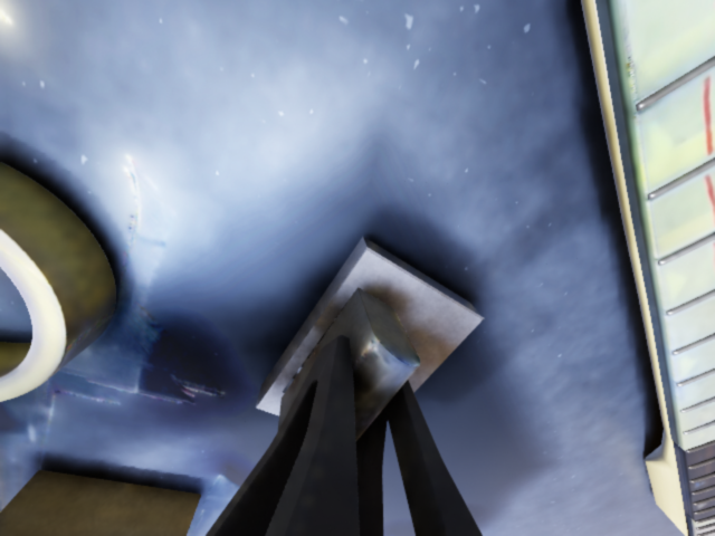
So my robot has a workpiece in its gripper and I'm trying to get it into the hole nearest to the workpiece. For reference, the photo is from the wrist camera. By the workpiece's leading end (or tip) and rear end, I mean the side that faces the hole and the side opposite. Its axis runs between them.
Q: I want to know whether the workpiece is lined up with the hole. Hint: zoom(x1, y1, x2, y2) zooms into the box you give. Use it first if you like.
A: zoom(190, 190, 420, 420)
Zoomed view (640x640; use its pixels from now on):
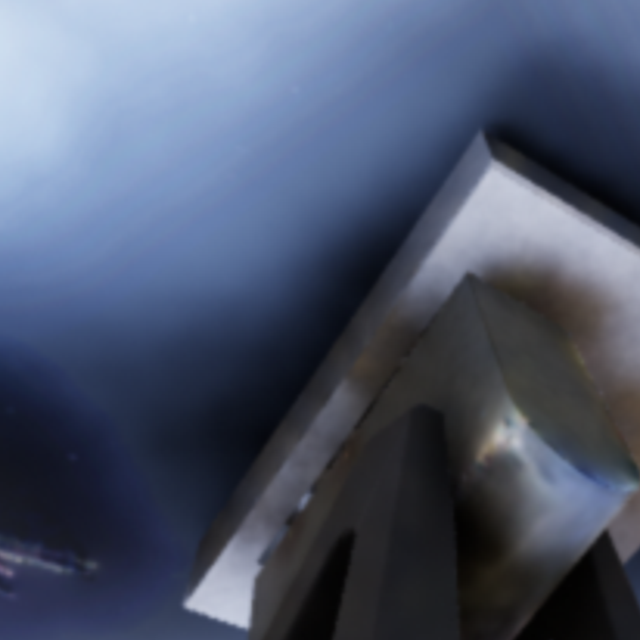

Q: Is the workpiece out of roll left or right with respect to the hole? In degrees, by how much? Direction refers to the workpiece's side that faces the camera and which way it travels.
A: 0 deg

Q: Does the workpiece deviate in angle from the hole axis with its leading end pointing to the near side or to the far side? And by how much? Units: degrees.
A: 0 deg

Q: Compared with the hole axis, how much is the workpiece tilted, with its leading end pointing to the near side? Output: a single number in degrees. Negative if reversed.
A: 0

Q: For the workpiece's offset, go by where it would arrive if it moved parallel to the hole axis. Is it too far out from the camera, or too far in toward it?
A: Too far in toward the camera, 2.4 mm.

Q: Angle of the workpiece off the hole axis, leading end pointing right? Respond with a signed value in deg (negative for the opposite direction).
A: -4

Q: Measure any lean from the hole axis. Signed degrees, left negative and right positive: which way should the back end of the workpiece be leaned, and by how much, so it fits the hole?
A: -4°
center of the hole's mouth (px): (410, 455)
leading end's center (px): (407, 458)
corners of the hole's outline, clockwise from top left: (467, 270), (582, 333), (363, 605), (253, 565)
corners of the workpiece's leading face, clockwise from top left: (464, 271), (576, 327), (360, 611), (252, 579)
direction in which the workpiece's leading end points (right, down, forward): [-0.17, -0.41, 0.90]
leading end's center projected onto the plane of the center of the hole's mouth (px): (406, 444)
